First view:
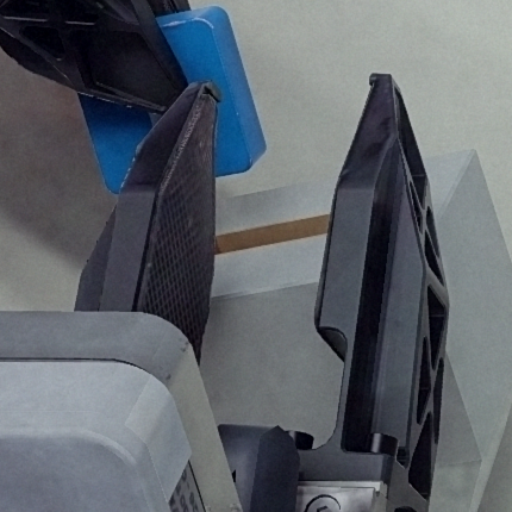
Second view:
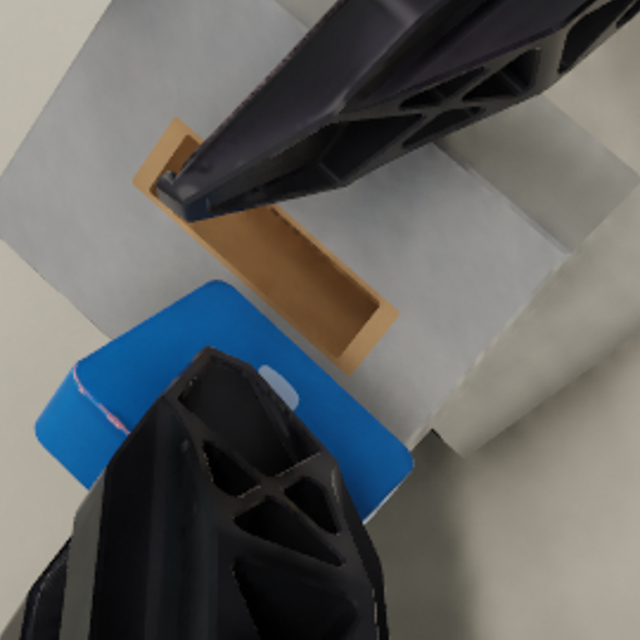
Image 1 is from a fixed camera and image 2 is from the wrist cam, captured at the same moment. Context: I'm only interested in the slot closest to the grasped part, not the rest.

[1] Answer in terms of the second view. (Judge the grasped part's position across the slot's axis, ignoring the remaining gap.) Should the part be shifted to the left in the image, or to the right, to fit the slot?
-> It should be shifted to the left.
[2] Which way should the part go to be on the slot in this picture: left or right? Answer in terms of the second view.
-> left
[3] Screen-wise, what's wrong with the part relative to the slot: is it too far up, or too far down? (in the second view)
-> It's too far down on the screen.
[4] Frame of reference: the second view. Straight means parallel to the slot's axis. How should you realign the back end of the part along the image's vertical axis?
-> Tilt it up
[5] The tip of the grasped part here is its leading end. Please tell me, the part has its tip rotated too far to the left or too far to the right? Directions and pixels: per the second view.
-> Too far to the right.
